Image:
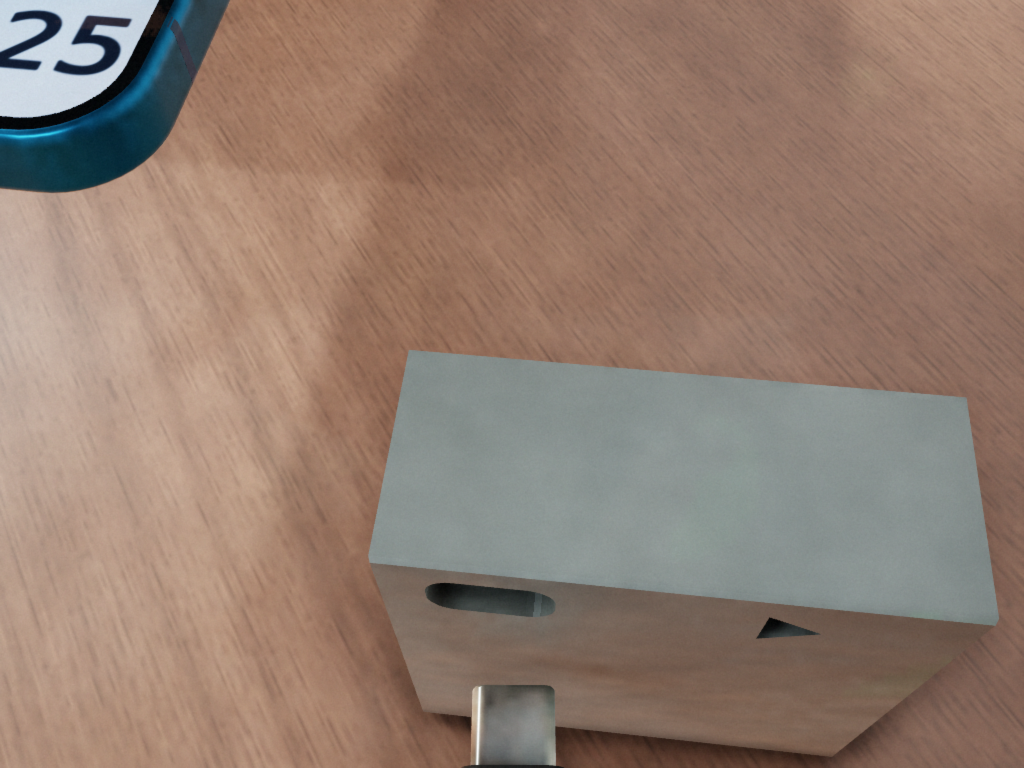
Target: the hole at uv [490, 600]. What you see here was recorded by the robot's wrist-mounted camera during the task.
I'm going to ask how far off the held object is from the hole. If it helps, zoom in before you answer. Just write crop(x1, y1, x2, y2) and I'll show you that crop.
crop(380, 498, 650, 768)
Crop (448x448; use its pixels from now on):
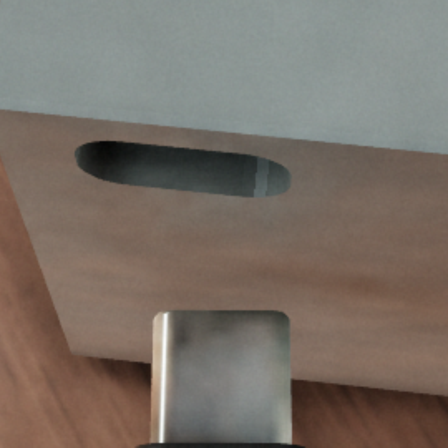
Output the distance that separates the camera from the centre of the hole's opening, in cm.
9.4 cm
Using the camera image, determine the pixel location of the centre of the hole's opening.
(182, 169)
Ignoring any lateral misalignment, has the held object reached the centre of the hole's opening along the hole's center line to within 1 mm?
no
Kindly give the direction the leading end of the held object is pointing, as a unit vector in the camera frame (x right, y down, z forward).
[0.01, -0.85, 0.53]
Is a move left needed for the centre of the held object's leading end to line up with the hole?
yes
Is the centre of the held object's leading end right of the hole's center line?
yes
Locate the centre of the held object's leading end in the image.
(221, 314)
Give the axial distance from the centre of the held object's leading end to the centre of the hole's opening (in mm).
3.9
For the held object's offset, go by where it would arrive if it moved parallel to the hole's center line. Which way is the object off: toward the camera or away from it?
Away from the camera, 14.0 mm.
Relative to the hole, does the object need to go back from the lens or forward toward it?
Forward toward the lens, 14.0 mm.
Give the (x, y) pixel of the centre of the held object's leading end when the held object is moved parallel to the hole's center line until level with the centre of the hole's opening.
(228, 251)
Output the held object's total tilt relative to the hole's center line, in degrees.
6
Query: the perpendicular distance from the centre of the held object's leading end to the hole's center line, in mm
14.4
